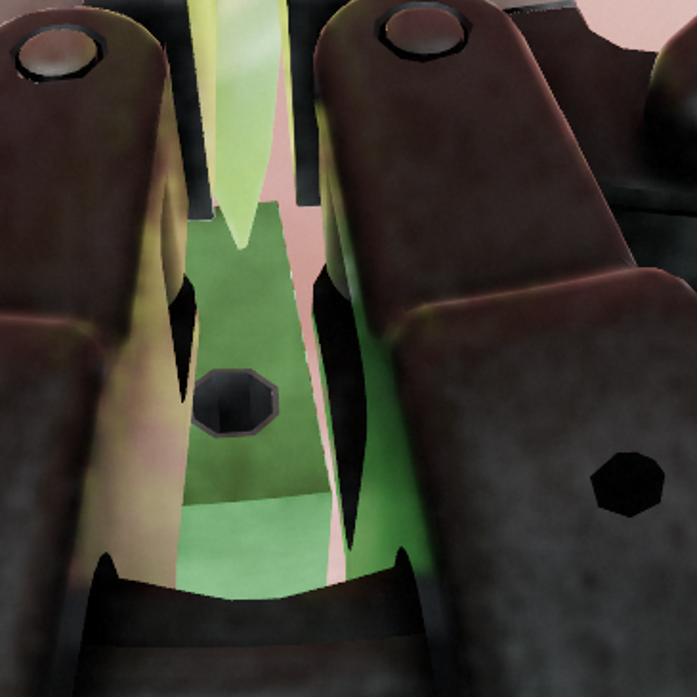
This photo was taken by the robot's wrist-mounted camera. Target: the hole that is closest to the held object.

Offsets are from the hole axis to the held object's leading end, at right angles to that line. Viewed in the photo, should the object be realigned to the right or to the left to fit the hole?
Left
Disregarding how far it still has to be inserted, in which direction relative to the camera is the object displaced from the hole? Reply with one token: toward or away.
away
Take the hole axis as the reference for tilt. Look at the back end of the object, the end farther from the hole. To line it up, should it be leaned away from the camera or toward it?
Away
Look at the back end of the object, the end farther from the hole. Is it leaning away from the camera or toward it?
Toward it
